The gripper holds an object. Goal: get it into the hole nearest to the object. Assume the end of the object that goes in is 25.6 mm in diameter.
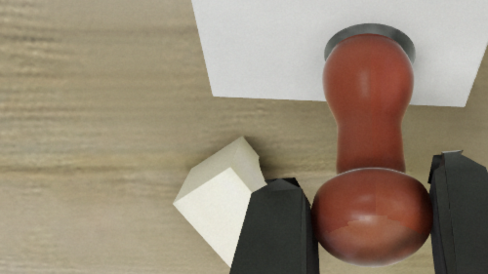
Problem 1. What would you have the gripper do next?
Shift the object 0.07 cm right and 0.06 cm farther from the camera. Then push it straight in.
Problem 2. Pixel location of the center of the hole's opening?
[369, 56]
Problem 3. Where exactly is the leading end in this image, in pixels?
[367, 58]
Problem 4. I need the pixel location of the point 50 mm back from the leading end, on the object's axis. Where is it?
[372, 225]
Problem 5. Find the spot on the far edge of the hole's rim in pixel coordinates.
[370, 84]
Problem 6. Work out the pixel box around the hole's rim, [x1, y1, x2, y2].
[323, 23, 415, 84]
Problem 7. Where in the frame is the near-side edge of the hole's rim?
[369, 23]
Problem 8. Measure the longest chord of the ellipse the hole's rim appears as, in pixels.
92 px
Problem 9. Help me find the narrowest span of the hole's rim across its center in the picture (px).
61 px
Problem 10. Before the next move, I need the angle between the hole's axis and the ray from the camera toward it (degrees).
48.0 deg
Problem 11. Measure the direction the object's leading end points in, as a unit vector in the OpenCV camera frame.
[-0.01, -0.77, 0.64]
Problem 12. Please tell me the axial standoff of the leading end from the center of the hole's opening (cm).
0.14 cm
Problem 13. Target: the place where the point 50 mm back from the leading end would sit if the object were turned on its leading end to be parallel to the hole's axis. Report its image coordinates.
[369, 223]
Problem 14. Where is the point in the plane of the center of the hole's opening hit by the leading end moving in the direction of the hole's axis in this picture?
[367, 54]
